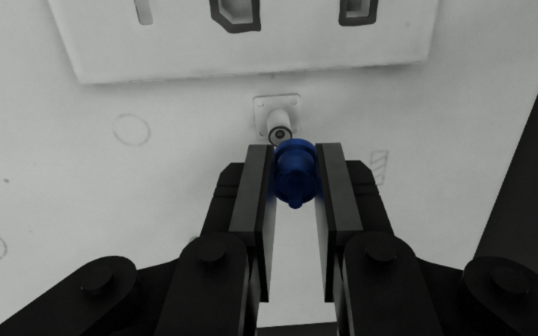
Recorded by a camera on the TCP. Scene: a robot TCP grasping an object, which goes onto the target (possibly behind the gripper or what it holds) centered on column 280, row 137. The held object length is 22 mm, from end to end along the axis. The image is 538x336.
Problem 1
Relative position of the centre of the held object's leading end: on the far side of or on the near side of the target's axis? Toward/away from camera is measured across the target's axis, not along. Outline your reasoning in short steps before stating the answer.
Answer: Leading end at [295, 157], target at [280, 137]
Gap along the axis ≈ 12.9 mm
Pushed straight on, it lands at [291, 137]
Its miss has a component of 1.8 px to the far side
Scale that way ≈ 2.53 px/mm
Offset = 1.8 / 2.53 = 0.7 mm
=> Far side

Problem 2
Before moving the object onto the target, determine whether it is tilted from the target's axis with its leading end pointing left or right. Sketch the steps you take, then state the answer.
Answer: Leading end at [295, 157]
20 mm back along its center line: [296, 198]
If it were straight, that would be at [303, 196]
The difference has a component of 7.5 px left
At about 3.73 px/mm, that's 7.5 / 3.73 = 2.0 mm
Its tail end leans asin(2.0 / 20) = 6° that way, so its leading end points right
=> Right
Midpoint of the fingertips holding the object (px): [295, 185]
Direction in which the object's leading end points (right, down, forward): [0.05, -0.59, 0.81]
